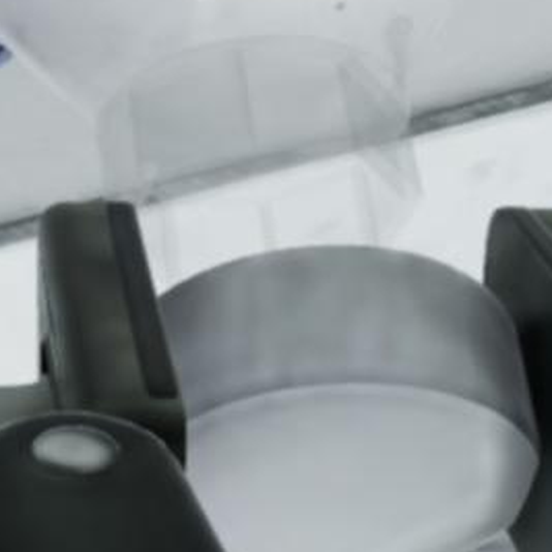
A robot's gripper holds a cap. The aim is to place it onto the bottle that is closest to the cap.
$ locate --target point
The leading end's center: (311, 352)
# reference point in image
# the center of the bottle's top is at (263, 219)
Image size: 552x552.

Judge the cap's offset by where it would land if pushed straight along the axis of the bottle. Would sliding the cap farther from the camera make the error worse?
Yes

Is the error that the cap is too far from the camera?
Yes

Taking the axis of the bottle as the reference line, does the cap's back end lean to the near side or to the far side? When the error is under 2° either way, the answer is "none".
Near side

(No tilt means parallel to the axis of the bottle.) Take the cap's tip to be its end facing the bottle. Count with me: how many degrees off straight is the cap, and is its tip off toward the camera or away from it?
5.1 degrees, away from the camera.

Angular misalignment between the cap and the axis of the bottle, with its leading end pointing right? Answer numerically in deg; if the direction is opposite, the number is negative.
+0.8

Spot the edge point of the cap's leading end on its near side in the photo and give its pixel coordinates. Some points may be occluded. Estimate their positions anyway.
(295, 239)

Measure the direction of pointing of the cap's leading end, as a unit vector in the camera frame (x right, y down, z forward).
[0.04, -0.75, 0.65]

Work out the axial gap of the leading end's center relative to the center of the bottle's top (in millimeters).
12

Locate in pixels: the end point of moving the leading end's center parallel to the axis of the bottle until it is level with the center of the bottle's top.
(290, 220)
